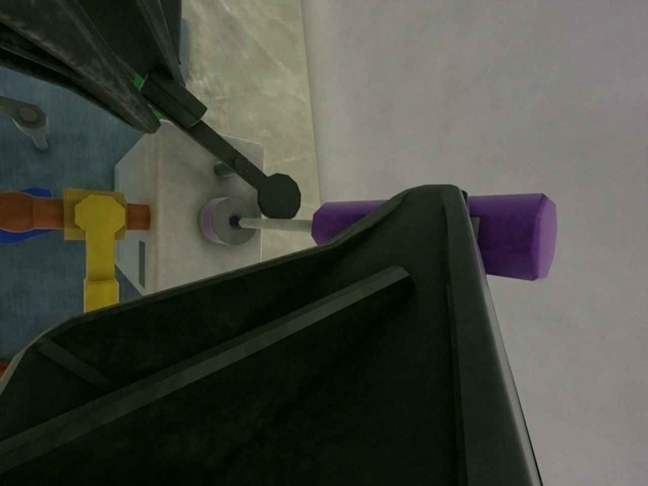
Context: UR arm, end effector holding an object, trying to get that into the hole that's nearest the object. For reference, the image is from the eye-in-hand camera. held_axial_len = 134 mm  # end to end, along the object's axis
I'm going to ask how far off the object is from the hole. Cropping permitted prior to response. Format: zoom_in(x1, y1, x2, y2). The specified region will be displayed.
zoom_in(200, 170, 300, 270)
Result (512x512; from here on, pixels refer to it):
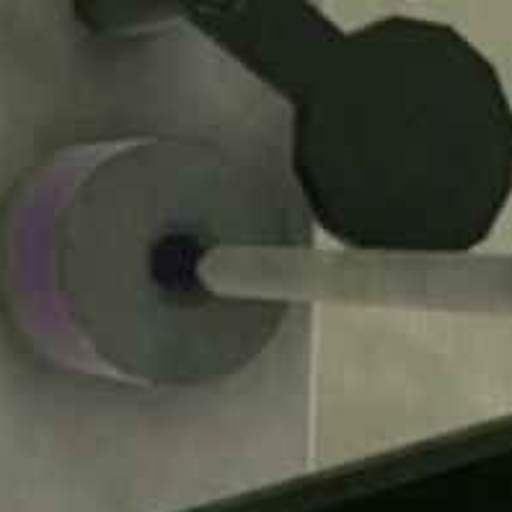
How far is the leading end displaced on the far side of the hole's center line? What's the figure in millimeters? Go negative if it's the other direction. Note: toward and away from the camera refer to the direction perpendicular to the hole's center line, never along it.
-2
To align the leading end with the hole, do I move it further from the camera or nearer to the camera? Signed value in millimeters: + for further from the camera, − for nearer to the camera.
2
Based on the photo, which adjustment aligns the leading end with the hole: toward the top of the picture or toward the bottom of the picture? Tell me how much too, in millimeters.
0 mm
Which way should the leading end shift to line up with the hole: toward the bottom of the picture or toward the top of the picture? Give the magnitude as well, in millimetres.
0 mm
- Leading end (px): (207, 269)
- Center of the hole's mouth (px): (184, 263)
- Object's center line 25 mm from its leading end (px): (328, 276)
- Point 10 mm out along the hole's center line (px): (224, 265)
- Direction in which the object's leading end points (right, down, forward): [-0.67, -0.08, 0.74]
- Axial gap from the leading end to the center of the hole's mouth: 11 mm
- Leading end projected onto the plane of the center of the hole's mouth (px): (165, 267)
